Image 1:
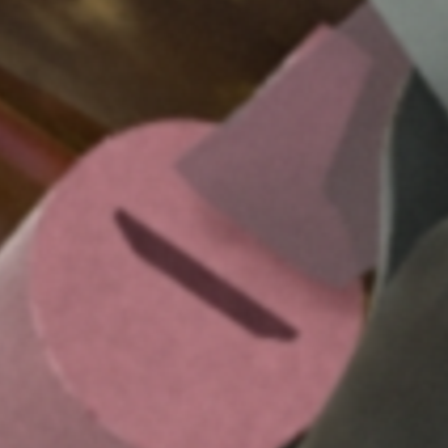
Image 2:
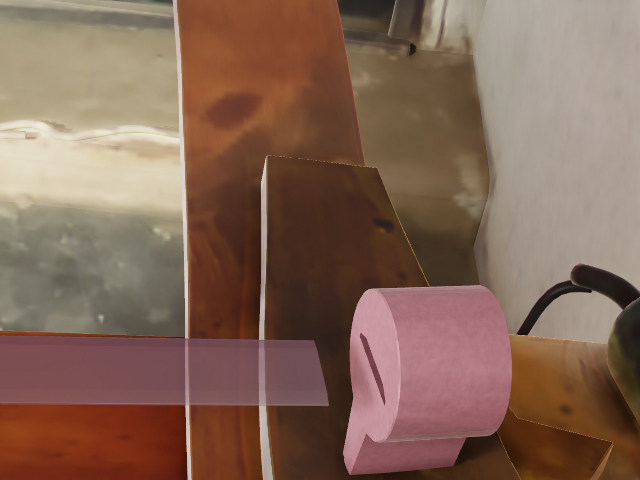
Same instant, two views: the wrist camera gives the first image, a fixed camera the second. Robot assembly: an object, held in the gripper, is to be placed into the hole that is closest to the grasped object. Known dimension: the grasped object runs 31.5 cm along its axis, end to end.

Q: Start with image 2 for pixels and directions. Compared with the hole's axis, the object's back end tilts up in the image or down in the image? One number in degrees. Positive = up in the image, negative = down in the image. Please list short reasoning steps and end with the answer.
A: Leading end at [321, 371]
50 mm back along its center line: [194, 370]
If it were straight, that would be at [196, 377]
The difference has a component of 7.2 px up in the image
At about 2.62 px/mm, that's 7.2 / 2.62 = 2.7 mm
Its back end leans asin(2.7 / 50) = 3° that way, so its leading end points down in the image
Answer: +3

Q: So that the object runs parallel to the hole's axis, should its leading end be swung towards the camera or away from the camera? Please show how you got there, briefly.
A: Leading end at [321, 371]
50 mm back along its center line: [194, 370]
If it were straight, that would be at [196, 377]
The difference has a component of 1.1 px away from the camera
At about 0.56 px/mm, that's 1.1 / 0.56 = 2.0 mm
Its back end leans asin(2.0 / 50) = 2° that way, so its leading end points towards the camera
Answer: away

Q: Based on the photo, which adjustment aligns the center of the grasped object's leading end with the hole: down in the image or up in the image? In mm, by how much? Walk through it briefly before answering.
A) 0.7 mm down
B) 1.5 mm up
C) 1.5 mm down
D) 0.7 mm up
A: Leading end at [321, 371], hole at [373, 365]
Gap along the axis ≈ 21.0 mm
Pushed straight in, it lands at [372, 369]
Its miss has a component of 3.7 px down in the image
Scale that way ≈ 2.55 px/mm
Offset = 3.7 / 2.55 = 1.5 mm
Answer: B

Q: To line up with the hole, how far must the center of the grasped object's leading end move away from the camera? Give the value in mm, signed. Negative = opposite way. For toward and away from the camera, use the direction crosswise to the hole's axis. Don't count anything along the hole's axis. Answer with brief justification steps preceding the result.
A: Image 2: leading end at [321, 371], hole at [373, 365]
Image 1: leading end at [254, 229], hole at [203, 283]
Let g be the gap along the axis, d the offset away from image 2's camera, and s the offset downward in image 2
s ≈ 1.4 mm
In image 2 it looks 20.3 mm out along the axis: 0.95 g + 0.32 d = 20.3
In image 1 it looks 11.7 mm out along the axis: 0.48 g + 0.77 d + 0.42 s = 11.7
Solving: g = 20.9 mm, d = 1.4 mm
Answer: -1.4
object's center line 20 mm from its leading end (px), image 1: [309, 190]
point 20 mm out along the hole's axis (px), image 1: [247, 241]
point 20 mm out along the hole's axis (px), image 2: [324, 367]
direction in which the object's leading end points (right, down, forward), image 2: [0.97, 0.03, 0.25]
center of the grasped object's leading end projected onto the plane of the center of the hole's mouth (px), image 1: [208, 273]
